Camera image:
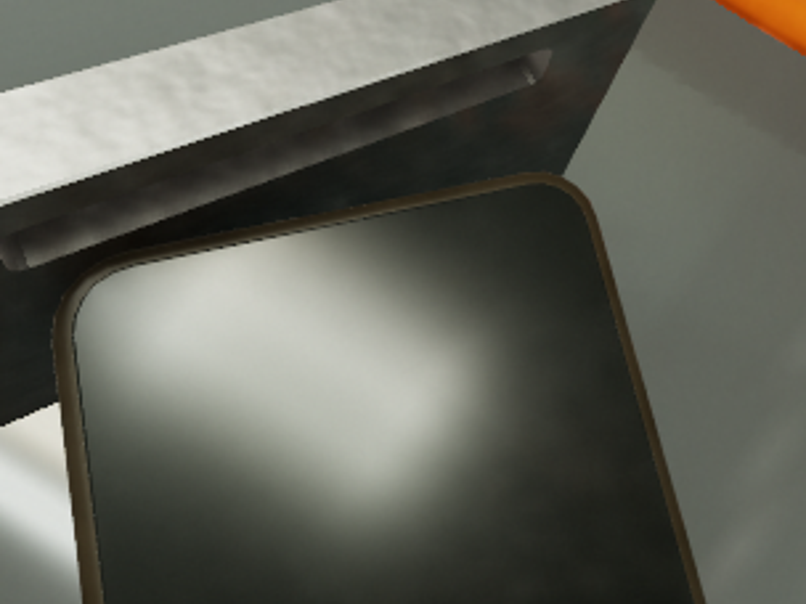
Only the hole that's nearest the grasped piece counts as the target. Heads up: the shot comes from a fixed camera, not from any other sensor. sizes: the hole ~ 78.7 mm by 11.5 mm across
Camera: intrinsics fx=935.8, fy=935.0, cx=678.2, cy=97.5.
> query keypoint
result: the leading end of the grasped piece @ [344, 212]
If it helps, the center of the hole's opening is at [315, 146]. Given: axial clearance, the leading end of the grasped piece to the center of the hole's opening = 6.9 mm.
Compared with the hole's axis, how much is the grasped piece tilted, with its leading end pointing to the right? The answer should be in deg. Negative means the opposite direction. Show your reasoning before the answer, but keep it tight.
Leading end at [344, 212]
50 mm back along its center line: [414, 552]
If it were straight, that would be at [496, 513]
The difference has a component of 93.3 px to the left
At about 7.83 px/mm, that's 93.3 / 7.83 = 11.9 mm
Its rear end leans asin(11.9 / 50) = 14° that way, so its leading end points to the right
=> 14
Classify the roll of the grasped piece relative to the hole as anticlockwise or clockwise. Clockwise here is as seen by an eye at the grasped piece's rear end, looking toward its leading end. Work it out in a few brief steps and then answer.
Across its leading end, its midline runs from [92, 261] to [549, 171]
Matched to the hole, that would run from [91, 260] to [548, 173]
So it's rolled about 2° anticlockwise
=> Anticlockwise
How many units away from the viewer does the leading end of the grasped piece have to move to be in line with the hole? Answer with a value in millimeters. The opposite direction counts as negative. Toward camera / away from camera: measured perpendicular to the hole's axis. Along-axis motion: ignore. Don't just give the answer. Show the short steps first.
Leading end at [344, 212], hole at [315, 146]
Gap along the axis ≈ 6.9 mm
Pushed straight in, it lands at [326, 175]
Its miss has a component of 30.8 px away from the viewer
Scale that way ≈ 2.68 px/mm
Offset = 30.8 / 2.68 = 11.5 mm
=> -11.5
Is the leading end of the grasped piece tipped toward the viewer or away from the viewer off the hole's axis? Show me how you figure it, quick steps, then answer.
If it were straight, the grasped piece would be seen about 69° from end-on
It's seen about 76° from end-on
Its rear end leans 76 - 69 = 7° away from the viewer, so its leading end points toward the viewer
=> Toward
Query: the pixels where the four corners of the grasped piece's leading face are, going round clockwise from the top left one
[86, 254], [556, 163], [543, 179], [98, 268]
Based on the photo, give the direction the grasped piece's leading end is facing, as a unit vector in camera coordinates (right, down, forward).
[-0.29, -0.92, 0.27]
